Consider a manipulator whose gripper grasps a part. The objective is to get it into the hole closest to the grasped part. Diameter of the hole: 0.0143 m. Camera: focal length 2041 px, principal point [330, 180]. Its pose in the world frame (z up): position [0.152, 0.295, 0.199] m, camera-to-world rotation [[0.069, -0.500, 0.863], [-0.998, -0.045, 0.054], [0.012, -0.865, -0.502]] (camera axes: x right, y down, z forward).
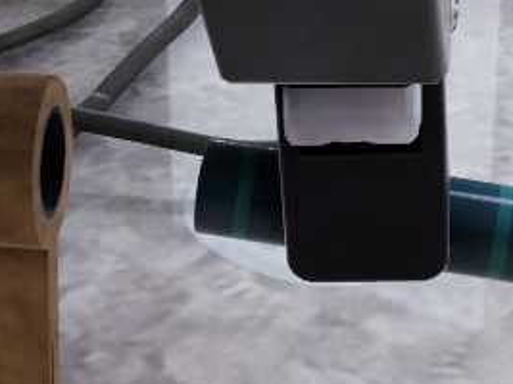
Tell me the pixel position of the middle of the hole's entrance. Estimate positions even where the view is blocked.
[53, 162]

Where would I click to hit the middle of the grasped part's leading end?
[198, 184]

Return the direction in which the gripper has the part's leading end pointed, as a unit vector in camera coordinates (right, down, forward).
[-0.99, -0.16, 0.00]

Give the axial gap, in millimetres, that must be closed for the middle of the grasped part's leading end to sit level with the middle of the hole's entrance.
20.4 mm

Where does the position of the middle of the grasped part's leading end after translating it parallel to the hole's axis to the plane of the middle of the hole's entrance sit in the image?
[56, 175]

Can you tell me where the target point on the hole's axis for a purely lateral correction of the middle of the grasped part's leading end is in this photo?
[196, 171]

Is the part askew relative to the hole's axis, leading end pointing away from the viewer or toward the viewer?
Toward

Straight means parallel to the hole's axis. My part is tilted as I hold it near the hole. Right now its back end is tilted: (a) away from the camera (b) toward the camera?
a

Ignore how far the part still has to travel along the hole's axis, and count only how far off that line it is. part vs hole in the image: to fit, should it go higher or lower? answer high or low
high

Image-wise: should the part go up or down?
Up

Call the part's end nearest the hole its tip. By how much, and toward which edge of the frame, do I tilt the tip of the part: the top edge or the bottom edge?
5° toward the bottom edge

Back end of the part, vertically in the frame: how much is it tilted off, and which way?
5°, down

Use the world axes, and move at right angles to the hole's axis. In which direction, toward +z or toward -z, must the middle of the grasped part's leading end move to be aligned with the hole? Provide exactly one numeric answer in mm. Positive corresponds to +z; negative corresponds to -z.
3.0

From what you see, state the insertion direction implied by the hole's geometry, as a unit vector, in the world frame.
[0.04, 1.00, 0.00]

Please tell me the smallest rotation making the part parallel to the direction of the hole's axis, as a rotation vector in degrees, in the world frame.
[-7, 0, -2]

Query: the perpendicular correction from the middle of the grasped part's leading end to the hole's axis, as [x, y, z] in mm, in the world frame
[-1.5, 0.1, 3.0]

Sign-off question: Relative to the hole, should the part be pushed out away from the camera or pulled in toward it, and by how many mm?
In toward the camera, 2.8 mm

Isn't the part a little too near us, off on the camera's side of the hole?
No
